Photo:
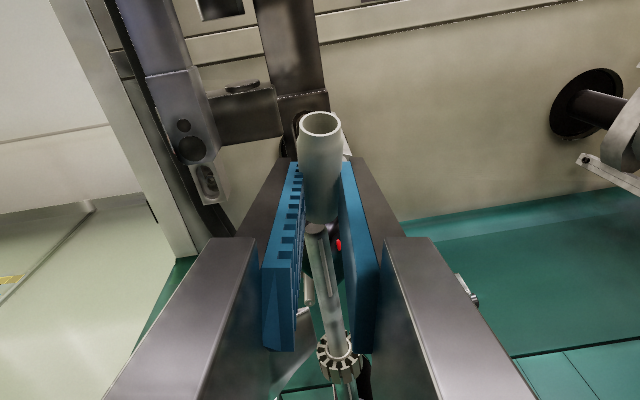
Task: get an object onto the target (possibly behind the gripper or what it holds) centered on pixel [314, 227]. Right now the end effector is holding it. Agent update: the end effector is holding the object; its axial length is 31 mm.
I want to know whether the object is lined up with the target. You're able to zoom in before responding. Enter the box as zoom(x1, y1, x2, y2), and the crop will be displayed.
zoom(240, 120, 410, 290)
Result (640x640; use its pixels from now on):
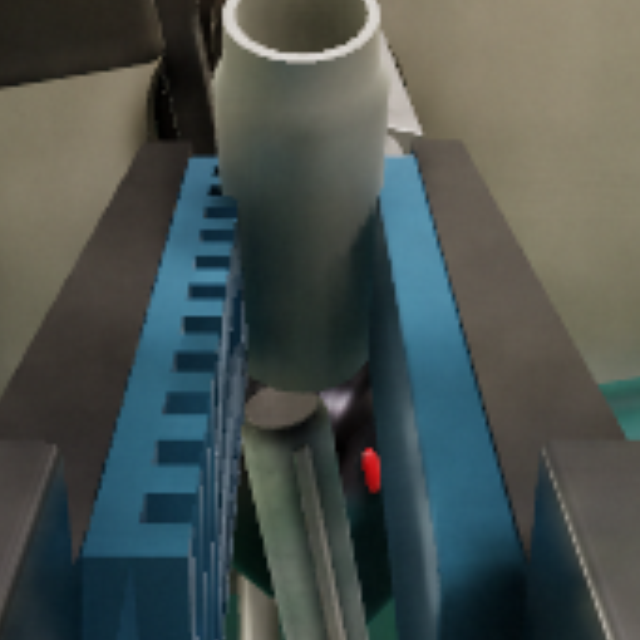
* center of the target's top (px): (280, 404)
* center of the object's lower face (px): (302, 340)
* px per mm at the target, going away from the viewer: 7.2
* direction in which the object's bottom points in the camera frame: [0.00, 0.65, 0.76]
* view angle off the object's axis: 39.0°
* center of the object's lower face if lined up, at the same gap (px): (269, 346)
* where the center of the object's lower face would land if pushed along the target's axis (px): (312, 398)

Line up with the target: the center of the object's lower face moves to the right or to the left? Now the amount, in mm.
left, 2.6 mm

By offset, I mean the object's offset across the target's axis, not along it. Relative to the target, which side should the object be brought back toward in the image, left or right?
Left

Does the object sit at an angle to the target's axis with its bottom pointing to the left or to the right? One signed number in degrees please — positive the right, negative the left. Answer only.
-6.0

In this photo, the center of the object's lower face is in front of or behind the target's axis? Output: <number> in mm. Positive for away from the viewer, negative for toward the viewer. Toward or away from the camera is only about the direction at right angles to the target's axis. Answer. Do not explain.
0.0

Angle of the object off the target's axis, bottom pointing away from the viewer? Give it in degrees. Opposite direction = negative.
19.6
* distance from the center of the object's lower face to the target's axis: 2.6 mm
